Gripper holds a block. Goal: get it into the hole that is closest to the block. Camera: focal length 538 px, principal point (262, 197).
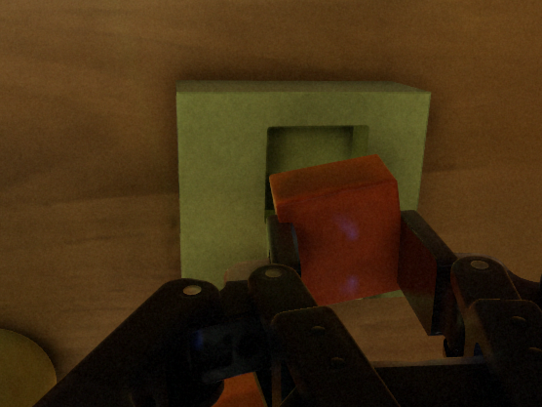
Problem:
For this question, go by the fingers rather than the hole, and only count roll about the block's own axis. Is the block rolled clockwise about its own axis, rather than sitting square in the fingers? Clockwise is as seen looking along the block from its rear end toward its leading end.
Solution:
no
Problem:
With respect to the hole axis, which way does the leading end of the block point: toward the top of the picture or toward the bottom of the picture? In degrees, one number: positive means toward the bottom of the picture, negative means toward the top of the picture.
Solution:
-2
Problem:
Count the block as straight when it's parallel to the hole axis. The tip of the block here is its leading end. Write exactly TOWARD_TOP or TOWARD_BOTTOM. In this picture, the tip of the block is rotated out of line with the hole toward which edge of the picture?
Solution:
TOWARD_TOP
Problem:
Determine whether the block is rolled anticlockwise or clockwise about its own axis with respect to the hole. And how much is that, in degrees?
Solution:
12 degrees anticlockwise
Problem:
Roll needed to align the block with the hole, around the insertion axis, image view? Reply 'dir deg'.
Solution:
cw 12
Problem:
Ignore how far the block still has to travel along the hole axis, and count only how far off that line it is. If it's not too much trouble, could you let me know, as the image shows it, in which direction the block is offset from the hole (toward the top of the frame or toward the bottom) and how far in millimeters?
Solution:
Toward the bottom of the frame, 9 mm
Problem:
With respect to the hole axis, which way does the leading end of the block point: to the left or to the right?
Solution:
right
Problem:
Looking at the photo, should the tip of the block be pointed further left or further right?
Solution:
It should be pointed further left.
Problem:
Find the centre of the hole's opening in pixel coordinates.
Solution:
(316, 176)
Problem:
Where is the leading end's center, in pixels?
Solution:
(330, 212)
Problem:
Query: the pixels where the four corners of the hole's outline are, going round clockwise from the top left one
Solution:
(266, 126), (369, 125), (361, 221), (264, 225)
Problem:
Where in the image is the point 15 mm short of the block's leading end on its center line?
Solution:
(337, 230)
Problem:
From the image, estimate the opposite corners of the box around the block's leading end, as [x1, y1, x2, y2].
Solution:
[267, 152, 389, 269]
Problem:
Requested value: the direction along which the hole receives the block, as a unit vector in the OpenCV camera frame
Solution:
[-0.16, -0.31, 0.94]
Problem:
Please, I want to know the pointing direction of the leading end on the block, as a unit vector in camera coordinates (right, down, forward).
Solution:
[-0.04, -0.35, 0.94]
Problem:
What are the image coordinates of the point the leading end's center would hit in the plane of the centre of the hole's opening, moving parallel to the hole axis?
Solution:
(317, 198)
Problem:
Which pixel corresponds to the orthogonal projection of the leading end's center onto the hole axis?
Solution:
(328, 189)
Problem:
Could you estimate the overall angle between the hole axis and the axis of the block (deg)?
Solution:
7
